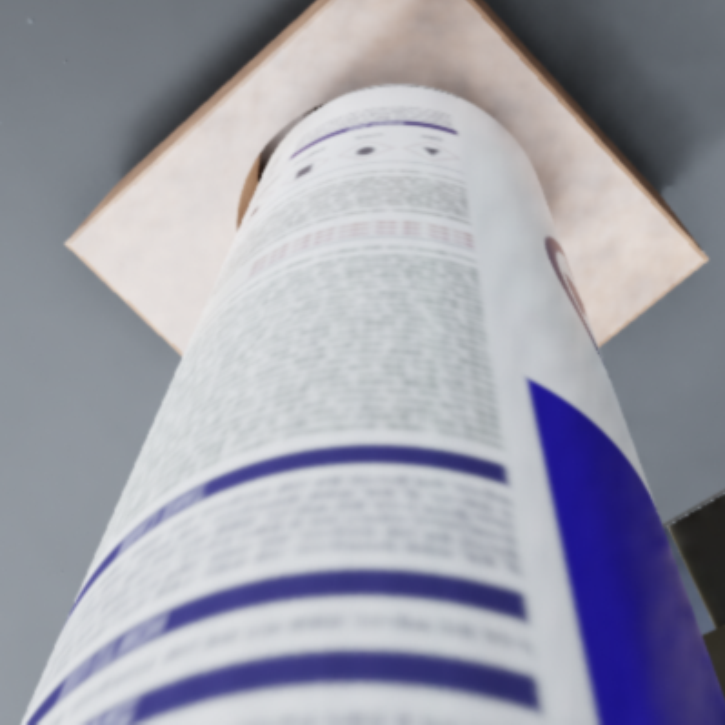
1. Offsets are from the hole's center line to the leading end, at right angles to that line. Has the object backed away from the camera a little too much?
No
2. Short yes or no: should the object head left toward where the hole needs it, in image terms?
Yes
